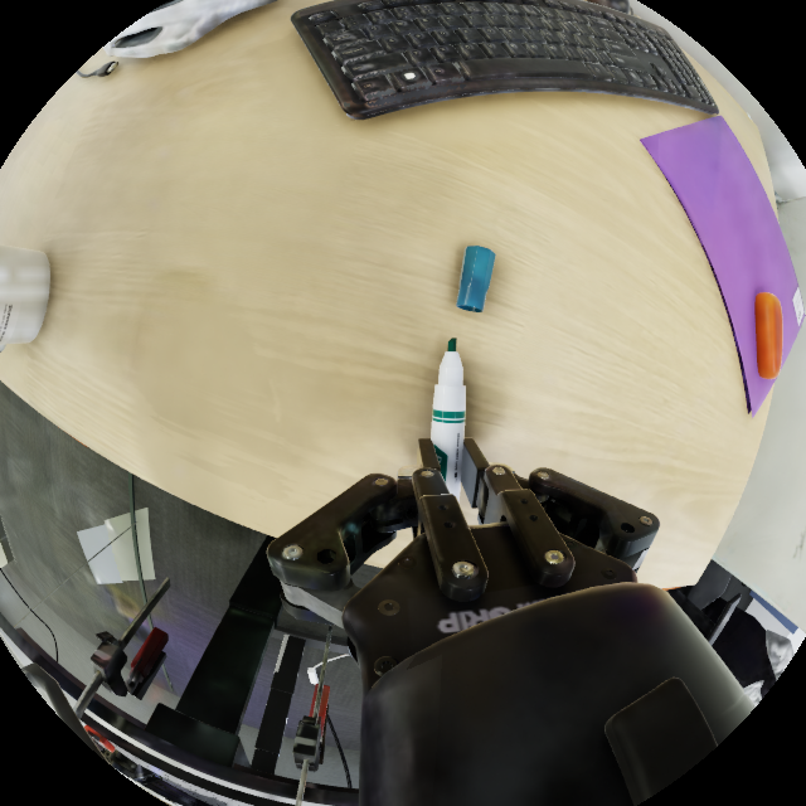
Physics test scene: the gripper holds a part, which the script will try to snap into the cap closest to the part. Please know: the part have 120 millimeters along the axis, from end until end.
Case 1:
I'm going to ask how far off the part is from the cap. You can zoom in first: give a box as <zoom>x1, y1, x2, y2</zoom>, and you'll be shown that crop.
<zoom>390, 260, 520, 390</zoom>
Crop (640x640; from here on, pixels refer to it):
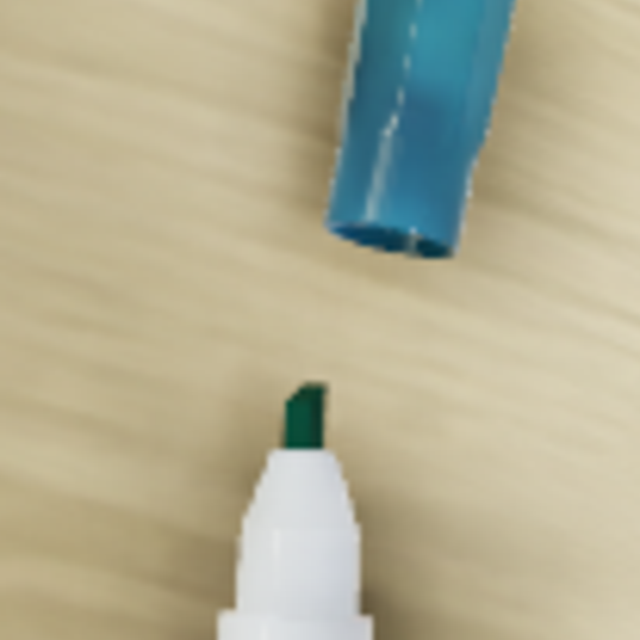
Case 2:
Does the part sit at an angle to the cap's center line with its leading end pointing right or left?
Left
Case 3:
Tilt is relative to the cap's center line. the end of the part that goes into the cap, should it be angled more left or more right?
right
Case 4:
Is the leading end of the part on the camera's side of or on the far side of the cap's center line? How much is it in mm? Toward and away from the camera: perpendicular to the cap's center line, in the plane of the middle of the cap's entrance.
Hard to tell from this view: probably between 6.0 mm to the camera's side and 9.0 mm to the far side. I'd look again from closer, or from another side.
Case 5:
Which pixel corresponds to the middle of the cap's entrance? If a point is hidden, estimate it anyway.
(390, 241)
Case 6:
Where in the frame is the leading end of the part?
(309, 381)
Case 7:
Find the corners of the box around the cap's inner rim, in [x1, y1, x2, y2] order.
[330, 224, 449, 257]
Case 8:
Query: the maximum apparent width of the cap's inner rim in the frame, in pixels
122 px
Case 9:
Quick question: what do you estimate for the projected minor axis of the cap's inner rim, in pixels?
22 px
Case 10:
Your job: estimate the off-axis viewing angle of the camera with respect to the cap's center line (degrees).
79 deg
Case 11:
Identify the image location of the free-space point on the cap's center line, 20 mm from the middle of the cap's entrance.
(353, 421)
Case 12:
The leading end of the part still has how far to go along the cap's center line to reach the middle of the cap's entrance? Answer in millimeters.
17.0 mm
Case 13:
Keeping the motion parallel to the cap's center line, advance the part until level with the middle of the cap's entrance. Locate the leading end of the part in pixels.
(341, 226)
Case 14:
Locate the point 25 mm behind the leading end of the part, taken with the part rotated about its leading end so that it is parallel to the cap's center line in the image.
(259, 613)
